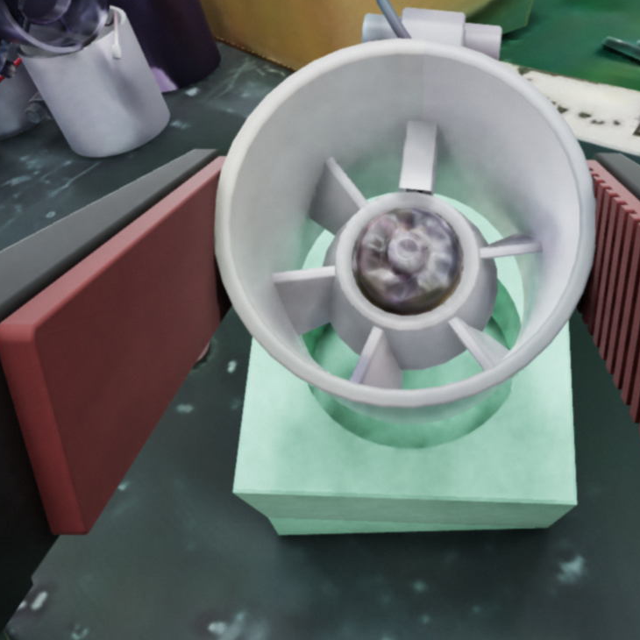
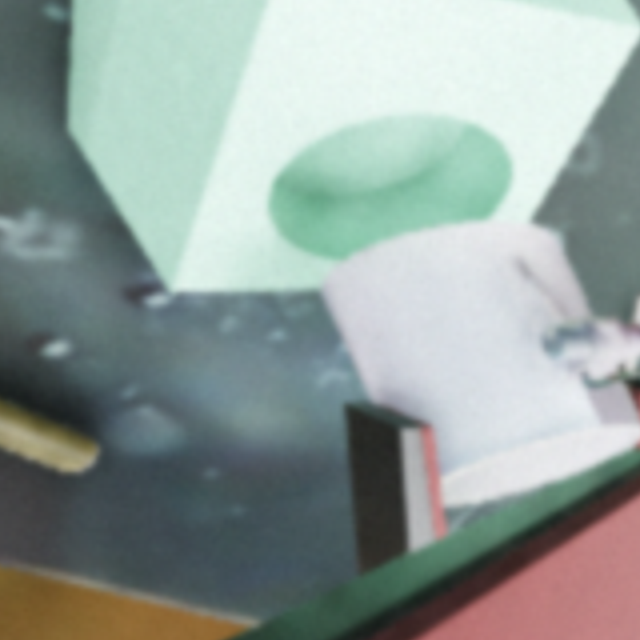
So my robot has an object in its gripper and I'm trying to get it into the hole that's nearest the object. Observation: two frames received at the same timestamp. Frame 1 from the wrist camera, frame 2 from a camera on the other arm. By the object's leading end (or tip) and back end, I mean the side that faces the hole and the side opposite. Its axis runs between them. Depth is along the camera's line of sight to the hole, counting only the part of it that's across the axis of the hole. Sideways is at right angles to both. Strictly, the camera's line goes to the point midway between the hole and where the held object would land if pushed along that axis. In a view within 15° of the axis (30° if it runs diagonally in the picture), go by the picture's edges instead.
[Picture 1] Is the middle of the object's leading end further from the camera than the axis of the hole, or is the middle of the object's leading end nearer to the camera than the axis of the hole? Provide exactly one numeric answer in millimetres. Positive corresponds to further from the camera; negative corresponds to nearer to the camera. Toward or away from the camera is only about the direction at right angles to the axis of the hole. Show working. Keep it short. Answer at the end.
Picture 1: leading end at [410, 300], hole at [411, 338]
Picture 2: leading end at [445, 268], hole at [398, 192]
Let g be the gap along the axis, d the offset away from picture 1's camera, and s the offset to the right in picture 1
s ≈ 0.1 mm
In picture 1 it looks 8.7 mm out along the axis: 0.38 g + 0.92 d = 8.7
In picture 2 it looks 19.5 mm out along the axis: 0.83 g - 0.47 d + 0.3 s = 19.5
Solving: g = 23.4 mm, d = -0.2 mm
Answer: -0.2

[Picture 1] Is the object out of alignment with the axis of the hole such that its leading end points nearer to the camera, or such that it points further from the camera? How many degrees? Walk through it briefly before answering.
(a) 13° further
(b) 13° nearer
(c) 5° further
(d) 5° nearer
If it were straight, the object would be seen about 26° from end-on
It's seen about 13° from end-on
Its back end leans 26 - 13 = 13° nearer to the camera, so its leading end points further from the camera
Answer: a
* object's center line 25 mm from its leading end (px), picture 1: [408, 270]
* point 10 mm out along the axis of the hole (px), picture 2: [418, 225]
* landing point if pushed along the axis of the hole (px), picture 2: [398, 193]
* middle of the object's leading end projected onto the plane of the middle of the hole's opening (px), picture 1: [411, 339]
